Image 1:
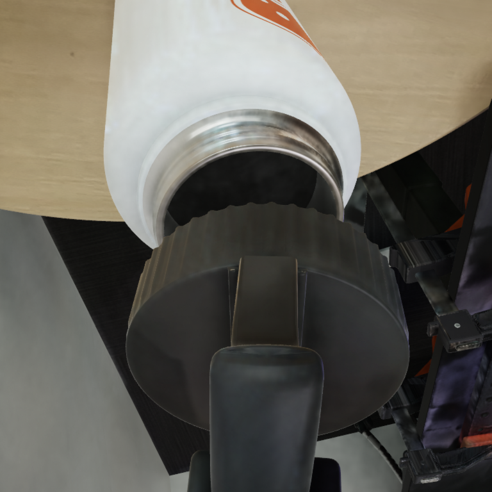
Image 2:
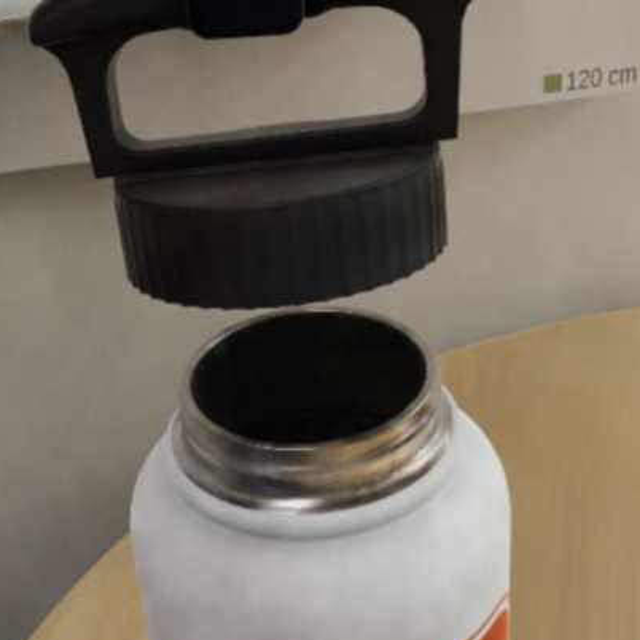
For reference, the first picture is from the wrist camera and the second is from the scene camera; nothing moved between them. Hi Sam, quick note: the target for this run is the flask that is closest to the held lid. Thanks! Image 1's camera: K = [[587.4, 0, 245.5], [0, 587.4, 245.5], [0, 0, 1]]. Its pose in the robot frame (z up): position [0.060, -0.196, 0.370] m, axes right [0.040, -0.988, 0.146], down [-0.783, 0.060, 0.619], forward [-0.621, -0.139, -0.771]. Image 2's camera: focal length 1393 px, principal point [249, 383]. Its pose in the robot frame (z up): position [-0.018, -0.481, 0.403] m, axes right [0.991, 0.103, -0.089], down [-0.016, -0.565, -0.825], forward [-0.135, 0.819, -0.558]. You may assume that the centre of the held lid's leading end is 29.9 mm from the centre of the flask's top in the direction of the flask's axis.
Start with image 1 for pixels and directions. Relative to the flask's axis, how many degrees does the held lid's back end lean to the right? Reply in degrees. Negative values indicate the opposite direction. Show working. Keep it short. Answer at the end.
Leading end at [267, 303]
50 mm back along its center line: [262, 484]
If it were straight, that would be at [310, 476]
The difference has a component of 48.9 px to the left
At about 4.95 px/mm, that's 48.9 / 4.95 = 9.9 mm
Its back end leans asin(9.9 / 50) = 11° that way, so its leading end points to the right
Answer: -11

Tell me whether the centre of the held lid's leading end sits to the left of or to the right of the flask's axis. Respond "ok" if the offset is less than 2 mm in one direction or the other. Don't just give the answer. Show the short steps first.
Leading end at [267, 303], flask at [252, 229]
Gap along the axis ≈ 29.9 mm
Pushed straight on, it lands at [250, 235]
Its miss has a component of 3.2 px to the left
Scale that way ≈ 3.28 px/mm
Offset = 3.2 / 3.28 = 1.0 mm
Answer: ok

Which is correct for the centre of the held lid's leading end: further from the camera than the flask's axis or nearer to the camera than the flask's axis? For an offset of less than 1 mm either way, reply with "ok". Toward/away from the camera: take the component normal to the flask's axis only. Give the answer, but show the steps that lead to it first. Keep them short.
Image 1: leading end at [267, 303], flask at [252, 229]
Image 2: leading end at [286, 253], flask at [306, 371]
Let g be the gap along the axis, d the offset away from image 1's camera, and s the offset to the right in image 1
s ≈ -1.0 mm
In image 1 it looks 20.1 mm out along the axis: 0.62 g + 0.79 d = 20.1
In image 2 it looks 25.2 mm out along the axis: 0.83 g - 0.07 d - 0.55 s = 25.2
Solving: g = 29.9 mm, d = 2.0 mm
Answer: further

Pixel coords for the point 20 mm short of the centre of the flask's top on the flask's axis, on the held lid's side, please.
[263, 272]

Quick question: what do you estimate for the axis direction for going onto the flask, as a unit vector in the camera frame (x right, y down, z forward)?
[-0.15, -0.62, 0.77]

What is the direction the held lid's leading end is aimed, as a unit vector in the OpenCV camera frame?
[0.05, -0.66, 0.75]

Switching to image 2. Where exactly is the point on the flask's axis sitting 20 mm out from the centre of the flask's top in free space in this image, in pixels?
[300, 294]

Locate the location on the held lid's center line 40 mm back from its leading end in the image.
[264, 64]

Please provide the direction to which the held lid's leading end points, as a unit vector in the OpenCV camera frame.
[0.12, 0.92, 0.38]

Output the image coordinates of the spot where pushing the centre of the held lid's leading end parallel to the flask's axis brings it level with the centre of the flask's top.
[296, 370]

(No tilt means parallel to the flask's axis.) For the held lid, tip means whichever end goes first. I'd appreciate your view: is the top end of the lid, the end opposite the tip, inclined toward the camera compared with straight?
No

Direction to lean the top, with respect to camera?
Toward the camera.
